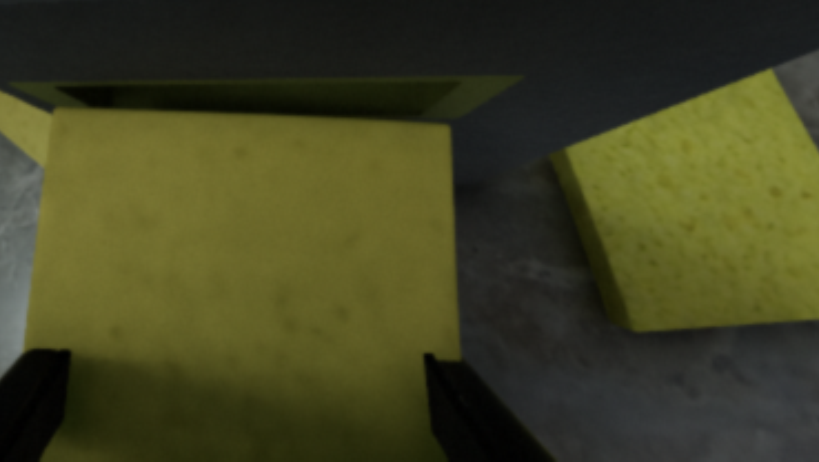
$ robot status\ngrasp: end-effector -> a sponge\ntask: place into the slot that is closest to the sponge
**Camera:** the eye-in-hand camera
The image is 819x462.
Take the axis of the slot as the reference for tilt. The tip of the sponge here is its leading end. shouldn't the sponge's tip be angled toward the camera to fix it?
no

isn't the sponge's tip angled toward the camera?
yes

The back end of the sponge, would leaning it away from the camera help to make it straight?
No

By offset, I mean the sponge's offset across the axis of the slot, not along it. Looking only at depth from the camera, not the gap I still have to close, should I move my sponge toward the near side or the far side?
Toward the near side.
